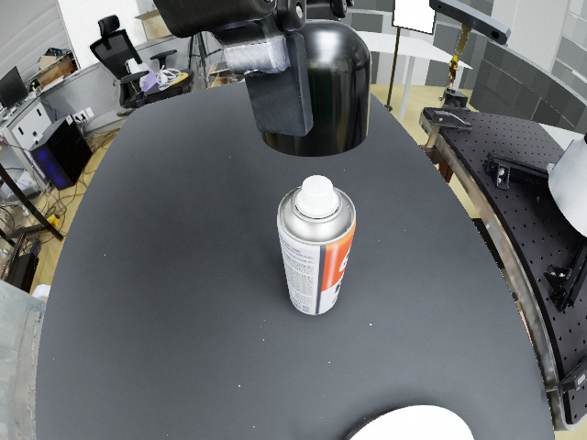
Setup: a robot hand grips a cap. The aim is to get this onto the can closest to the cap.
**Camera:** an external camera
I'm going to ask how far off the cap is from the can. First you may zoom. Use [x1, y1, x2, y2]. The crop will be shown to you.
[160, 20, 420, 280]
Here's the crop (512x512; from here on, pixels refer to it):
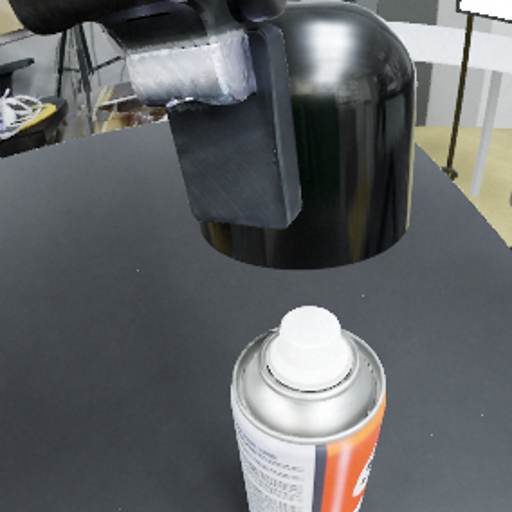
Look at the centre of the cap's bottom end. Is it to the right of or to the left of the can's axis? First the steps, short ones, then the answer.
Bottom at (304, 210), can at (310, 324)
Gap along the axis ≈ 35.3 mm
Pushed straight on, it lands at (303, 312)
Its miss has a component of 6.8 px left
Scale that way ≈ 3.39 px/mm
Offset = 6.8 / 3.39 = 2.0 mm
Answer: left
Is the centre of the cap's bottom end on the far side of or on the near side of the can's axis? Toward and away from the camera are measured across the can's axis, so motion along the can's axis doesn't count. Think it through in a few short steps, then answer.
Bottom at (304, 210), can at (310, 324)
Gap along the axis ≈ 35.3 mm
Pushed straight on, it lands at (303, 312)
Its miss has a component of 12.0 px to the far side
Scale that way ≈ 2.34 px/mm
Offset = 12.0 / 2.34 = 5.1 mm
Answer: far side
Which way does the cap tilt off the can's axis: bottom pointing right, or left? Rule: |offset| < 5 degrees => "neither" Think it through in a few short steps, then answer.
Bottom at (304, 210)
50 mm back along its center line: (292, 11)
If it were straight, that would be at (301, 13)
The difference has a component of 8.9 px left
At about 4.9 px/mm, that's 8.9 / 4.9 = 1.8 mm
Its rear end leans asin(1.8 / 50) = 2° that way, so its bottom points right
Answer: neither
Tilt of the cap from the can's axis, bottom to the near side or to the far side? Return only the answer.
near side
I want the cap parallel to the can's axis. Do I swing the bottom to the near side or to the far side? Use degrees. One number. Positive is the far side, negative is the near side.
3
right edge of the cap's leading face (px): (408, 211)
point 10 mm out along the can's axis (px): (310, 298)
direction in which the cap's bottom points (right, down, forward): [0.08, 0.65, 0.76]
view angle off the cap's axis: 61 degrees
